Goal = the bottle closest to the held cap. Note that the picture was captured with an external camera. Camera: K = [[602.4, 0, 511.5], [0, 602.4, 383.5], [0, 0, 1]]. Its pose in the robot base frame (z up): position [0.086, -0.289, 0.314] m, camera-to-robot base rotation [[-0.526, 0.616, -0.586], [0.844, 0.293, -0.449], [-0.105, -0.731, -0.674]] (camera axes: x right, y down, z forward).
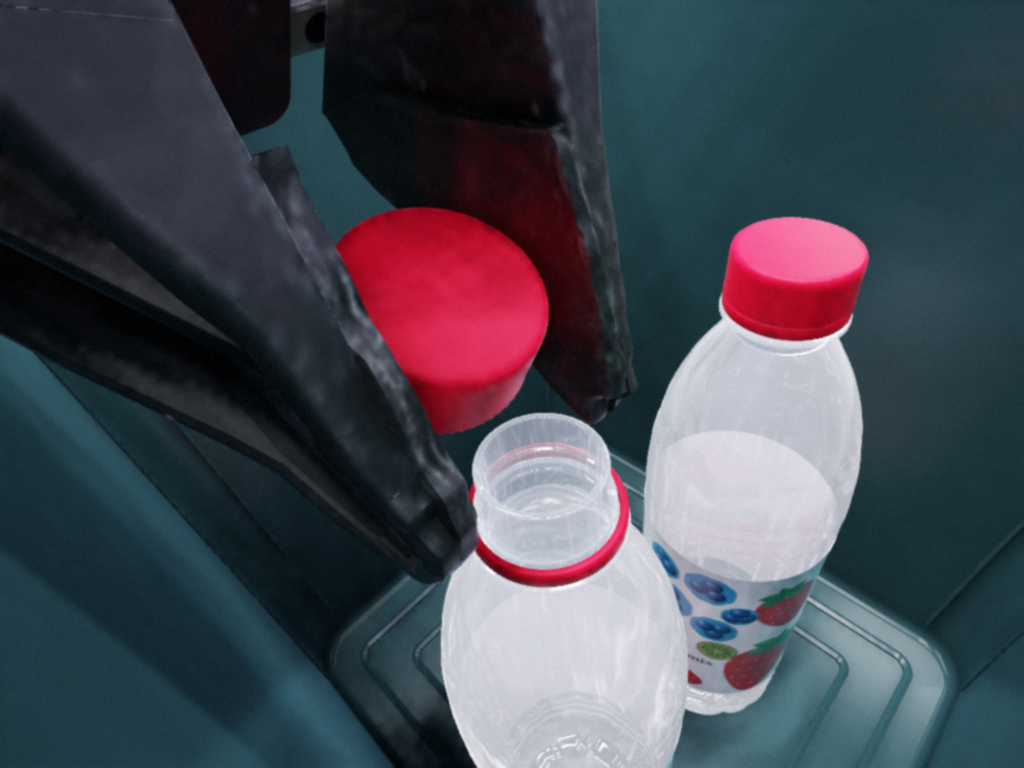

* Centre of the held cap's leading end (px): (428, 341)
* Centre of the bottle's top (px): (540, 461)
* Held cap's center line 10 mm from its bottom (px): (438, 301)
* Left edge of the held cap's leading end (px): (319, 342)
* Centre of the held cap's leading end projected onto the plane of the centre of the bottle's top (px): (457, 454)
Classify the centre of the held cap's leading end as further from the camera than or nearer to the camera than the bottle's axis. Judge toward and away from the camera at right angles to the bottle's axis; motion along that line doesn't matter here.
Further
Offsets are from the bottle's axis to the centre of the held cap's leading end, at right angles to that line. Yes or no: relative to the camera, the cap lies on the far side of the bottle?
Yes
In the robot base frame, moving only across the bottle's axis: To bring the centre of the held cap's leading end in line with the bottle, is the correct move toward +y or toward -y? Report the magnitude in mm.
14.4 mm +y
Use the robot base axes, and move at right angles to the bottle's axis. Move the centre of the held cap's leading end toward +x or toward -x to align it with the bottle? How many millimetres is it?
5.6 mm -x
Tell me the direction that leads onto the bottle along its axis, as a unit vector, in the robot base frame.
[0.00, 0.00, -1.00]
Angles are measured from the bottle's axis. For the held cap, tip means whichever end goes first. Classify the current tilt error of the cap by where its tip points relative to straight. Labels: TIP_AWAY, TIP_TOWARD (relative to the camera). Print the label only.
TIP_AWAY
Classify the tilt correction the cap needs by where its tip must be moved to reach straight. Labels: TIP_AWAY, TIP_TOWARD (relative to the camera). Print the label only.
TIP_TOWARD
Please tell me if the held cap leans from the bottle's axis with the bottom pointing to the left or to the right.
Left
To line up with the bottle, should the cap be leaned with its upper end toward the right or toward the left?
Its upper end should be leaned toward the left.
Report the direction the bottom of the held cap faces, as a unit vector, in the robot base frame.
[-0.04, -0.44, -0.90]
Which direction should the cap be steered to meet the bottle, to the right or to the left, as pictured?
It should be steered to the right.
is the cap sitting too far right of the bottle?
no
